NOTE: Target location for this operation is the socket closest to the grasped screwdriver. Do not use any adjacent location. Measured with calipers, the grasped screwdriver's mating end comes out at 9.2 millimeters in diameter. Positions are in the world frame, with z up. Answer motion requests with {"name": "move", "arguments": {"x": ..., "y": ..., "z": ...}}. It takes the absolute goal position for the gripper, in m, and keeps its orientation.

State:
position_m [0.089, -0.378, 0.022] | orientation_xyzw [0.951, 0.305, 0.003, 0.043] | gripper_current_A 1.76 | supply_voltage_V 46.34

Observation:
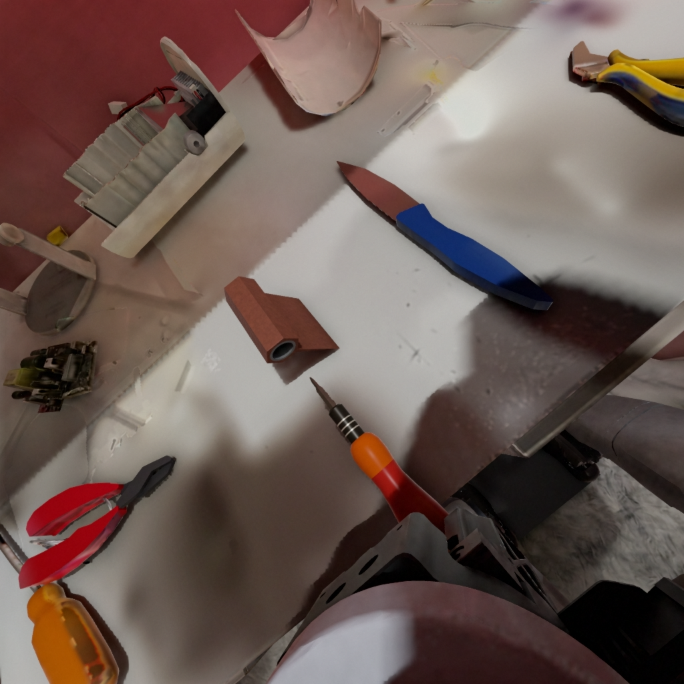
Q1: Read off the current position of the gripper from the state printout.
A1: [0.089, -0.378, 0.022]
